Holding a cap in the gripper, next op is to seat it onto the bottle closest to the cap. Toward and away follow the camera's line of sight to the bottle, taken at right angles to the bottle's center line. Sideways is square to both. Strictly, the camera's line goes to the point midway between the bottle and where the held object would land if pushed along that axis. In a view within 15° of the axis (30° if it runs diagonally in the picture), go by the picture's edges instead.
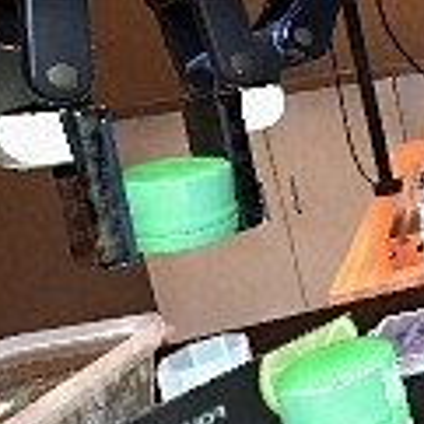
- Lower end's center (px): [180, 233]
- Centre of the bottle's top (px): [202, 352]
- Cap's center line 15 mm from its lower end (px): [173, 177]
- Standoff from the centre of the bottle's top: 32.6 mm
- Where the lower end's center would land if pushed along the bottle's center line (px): [210, 351]
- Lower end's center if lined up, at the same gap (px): [172, 234]

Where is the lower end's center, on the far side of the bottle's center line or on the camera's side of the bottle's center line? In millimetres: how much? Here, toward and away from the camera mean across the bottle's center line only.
Unclear from this view: probably between 7.0 mm to the camera's side and 5.0 mm to the far side. A closer look or another angle would help.

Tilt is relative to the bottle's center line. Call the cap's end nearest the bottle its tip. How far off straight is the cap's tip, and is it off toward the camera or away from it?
8°, away from the camera

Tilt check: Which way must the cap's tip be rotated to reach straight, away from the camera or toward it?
The tip must be rotated 8° toward the camera.

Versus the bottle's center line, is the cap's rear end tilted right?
Yes

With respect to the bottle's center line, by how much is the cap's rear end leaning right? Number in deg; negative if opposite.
6
